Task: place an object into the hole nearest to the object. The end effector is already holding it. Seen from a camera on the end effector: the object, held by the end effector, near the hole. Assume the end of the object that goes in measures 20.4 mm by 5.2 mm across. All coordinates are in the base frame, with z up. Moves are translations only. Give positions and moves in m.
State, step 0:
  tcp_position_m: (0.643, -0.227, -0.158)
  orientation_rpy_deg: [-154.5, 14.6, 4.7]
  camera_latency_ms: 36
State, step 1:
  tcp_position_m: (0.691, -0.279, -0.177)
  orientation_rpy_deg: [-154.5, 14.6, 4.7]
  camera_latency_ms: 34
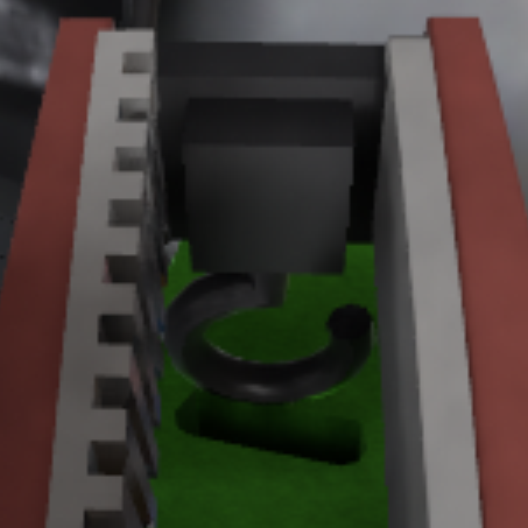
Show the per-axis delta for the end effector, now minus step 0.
(0.048, -0.052, -0.019)
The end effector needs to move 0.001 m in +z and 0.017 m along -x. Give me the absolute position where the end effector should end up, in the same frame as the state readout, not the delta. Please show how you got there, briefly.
Now at (0.691, -0.279, -0.177)
Move by (-0.017, 0.000, 0.001)
x: 0.691 - 0.017 = 0.674
y: -0.279 + 0.000 = -0.279
z: -0.177 + 0.001 = -0.176
Final answer: (0.674, -0.279, -0.176)
